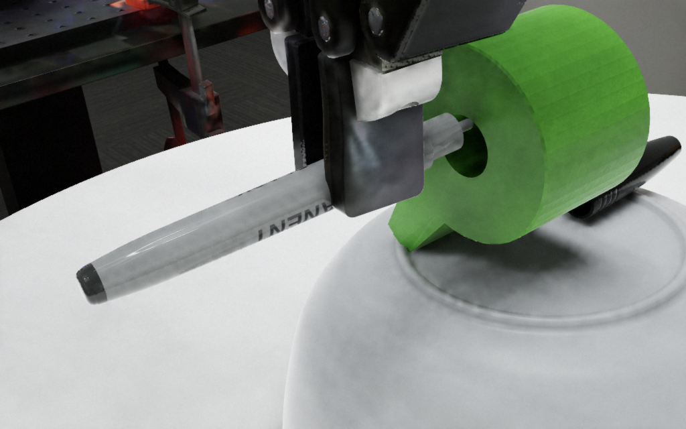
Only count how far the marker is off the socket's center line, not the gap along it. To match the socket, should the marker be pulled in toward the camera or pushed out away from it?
Pushed out
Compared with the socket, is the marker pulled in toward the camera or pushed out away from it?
Pulled in
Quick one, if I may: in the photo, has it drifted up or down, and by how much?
Up, 4.7 mm
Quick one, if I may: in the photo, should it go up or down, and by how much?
Down, 4.7 mm
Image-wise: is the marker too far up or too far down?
Too far up
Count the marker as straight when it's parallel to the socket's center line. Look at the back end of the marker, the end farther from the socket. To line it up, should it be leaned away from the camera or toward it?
Toward it
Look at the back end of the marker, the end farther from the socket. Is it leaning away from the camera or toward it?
Away
